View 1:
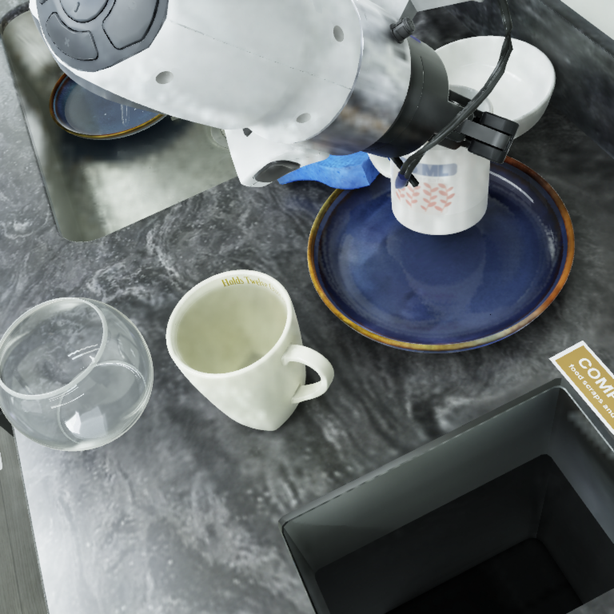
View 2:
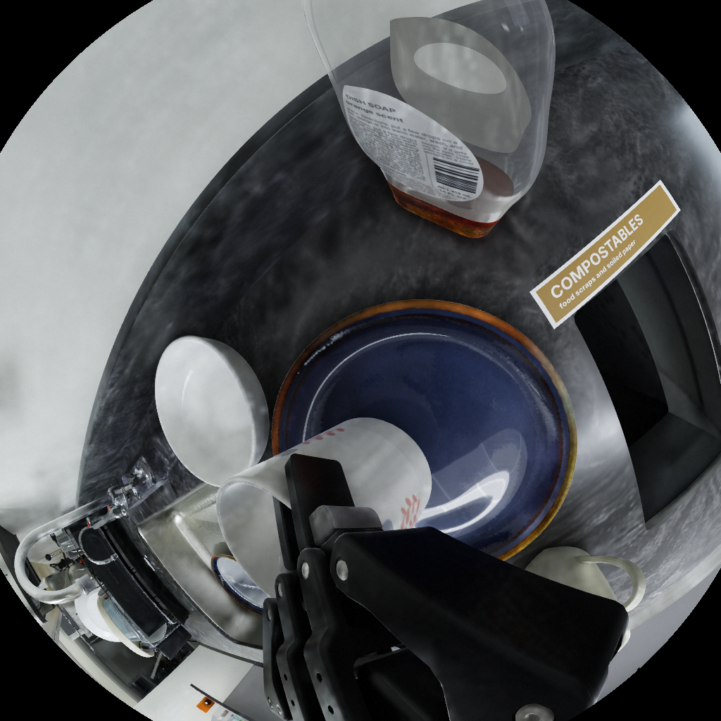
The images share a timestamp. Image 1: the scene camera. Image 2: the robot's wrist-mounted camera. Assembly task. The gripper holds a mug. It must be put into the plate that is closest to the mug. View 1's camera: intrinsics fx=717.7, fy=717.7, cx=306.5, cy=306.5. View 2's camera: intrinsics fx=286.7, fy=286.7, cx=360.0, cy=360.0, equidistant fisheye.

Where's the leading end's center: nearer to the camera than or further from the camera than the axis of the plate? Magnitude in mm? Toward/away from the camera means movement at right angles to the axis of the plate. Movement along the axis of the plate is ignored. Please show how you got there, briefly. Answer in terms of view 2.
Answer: View 2: leading end at (373, 474), plate at (415, 470)
View 1: leading end at (438, 206), plate at (436, 238)
Let g be the gap along the axis, d the offset away from view 2's camera, and s the offset to the right in view 2
s ≈ -25.4 mm
In view 2 it looks 10.4 mm out along the axis: 0.5 g + 0.86 d + 0.11 s = 10.4
In view 1 it looks 4.2 mm across the axis (right is positive): -0.89 d - 0.45 s = 4.2
Solving: g = 12.4 mm, d = 8.1 mm
=> Further, 8.1 mm
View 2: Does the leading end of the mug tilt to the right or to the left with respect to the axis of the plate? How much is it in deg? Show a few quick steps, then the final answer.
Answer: Leading end at (373, 474)
50 mm back along its center line: (331, 512)
If it were straight, that would be at (346, 518)
The difference has a component of 17.1 px to the left
At about 1.88 px/mm, that's 17.1 / 1.88 = 9.1 mm
Its rear end leans asin(9.1 / 50) = 10° that way, so its leading end points to the right
=> Right, 10°
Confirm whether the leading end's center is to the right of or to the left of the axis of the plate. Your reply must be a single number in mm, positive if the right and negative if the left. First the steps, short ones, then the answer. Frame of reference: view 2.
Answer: Leading end at (373, 474), plate at (415, 470)
Gap along the axis ≈ 12.2 mm
Pushed straight in, it lands at (377, 466)
Its miss has a component of 36.2 px to the left
Scale that way ≈ 1.43 px/mm
Offset = 36.2 / 1.43 = 25.3 mm
=> -25.3
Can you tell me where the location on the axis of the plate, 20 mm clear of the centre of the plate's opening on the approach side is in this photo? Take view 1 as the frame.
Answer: (435, 223)
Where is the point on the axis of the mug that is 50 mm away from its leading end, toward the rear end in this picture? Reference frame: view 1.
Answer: (439, 157)
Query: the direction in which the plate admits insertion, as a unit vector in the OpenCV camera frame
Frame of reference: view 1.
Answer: [0.19, 0.56, 0.80]
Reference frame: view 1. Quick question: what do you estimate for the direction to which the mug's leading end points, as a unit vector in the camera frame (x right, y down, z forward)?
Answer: [0.12, 0.70, 0.70]
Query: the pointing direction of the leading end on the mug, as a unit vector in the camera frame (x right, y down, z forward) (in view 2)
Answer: [0.48, -0.09, 0.87]
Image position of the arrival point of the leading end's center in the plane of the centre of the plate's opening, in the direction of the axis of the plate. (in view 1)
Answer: (439, 215)
